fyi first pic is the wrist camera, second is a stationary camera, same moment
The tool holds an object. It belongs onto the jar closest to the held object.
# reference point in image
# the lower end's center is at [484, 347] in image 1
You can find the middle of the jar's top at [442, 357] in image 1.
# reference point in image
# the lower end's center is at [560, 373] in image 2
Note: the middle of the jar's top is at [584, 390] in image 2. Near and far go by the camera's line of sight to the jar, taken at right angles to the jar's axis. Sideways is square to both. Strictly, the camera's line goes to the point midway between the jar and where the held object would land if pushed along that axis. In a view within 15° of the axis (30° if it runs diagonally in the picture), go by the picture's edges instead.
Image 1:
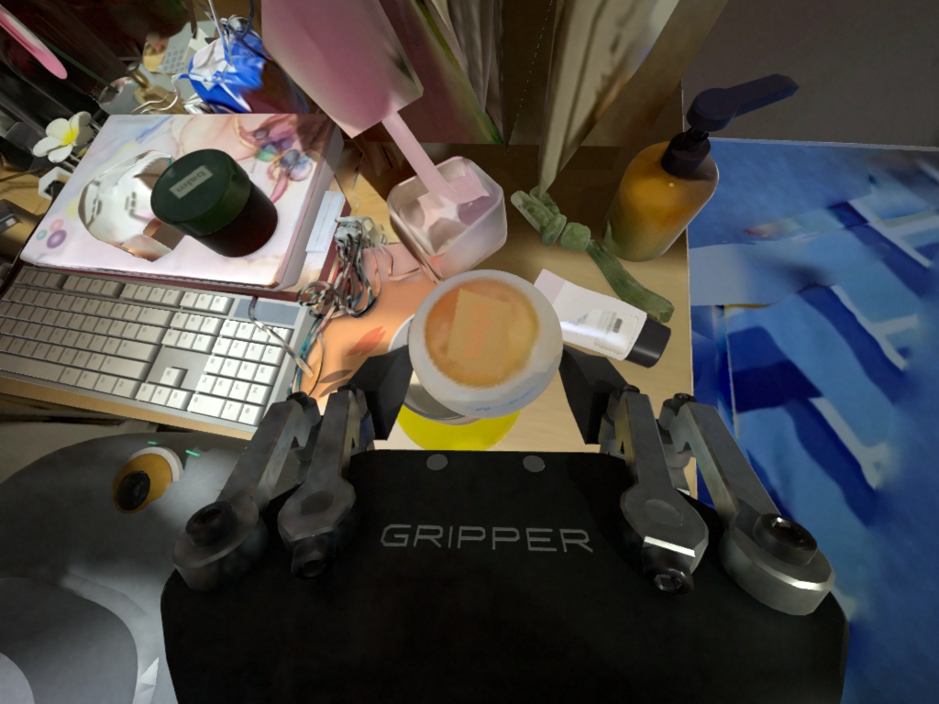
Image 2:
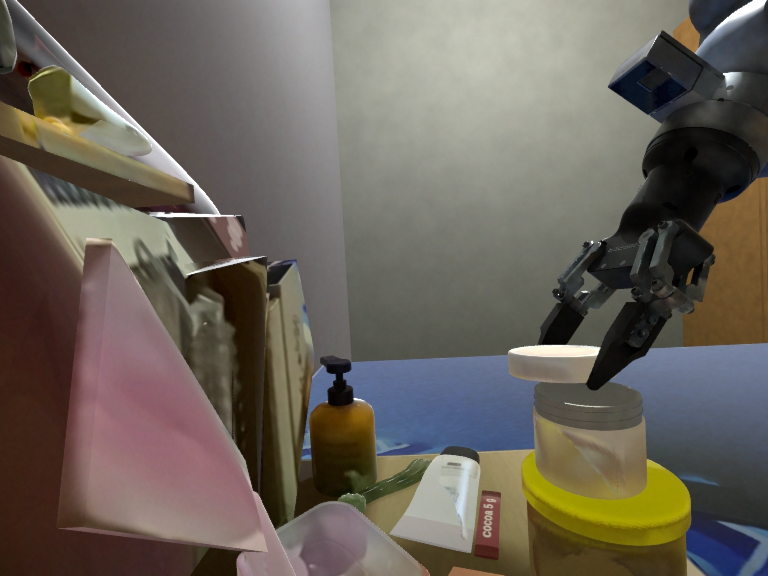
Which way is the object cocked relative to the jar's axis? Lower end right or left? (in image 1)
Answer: Left
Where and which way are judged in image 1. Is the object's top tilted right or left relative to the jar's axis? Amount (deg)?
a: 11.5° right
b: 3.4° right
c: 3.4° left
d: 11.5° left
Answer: b
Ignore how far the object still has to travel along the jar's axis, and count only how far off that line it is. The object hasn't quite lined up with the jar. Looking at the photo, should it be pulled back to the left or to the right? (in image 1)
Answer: It should be pulled back to the left.
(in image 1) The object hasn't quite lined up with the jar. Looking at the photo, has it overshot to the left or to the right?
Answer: It has overshot to the right.
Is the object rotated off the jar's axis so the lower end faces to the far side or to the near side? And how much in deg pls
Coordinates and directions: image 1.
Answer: Far side, 2.6°
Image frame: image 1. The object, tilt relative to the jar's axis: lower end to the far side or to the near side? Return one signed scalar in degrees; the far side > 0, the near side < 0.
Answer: 2.6
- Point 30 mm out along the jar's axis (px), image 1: [427, 339]
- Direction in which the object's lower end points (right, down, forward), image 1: [0.05, 0.27, 0.96]
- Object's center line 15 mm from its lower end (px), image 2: [558, 351]
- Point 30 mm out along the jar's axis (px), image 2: [582, 345]
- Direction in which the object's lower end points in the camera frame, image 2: [0.05, 1.00, -0.04]
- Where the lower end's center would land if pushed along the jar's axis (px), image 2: [560, 382]
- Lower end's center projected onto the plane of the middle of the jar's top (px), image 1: [485, 351]
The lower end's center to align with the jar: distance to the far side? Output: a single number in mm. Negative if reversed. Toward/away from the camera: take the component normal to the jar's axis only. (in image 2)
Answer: -17
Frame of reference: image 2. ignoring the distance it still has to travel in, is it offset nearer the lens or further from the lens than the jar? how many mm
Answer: further from the lens, 17 mm
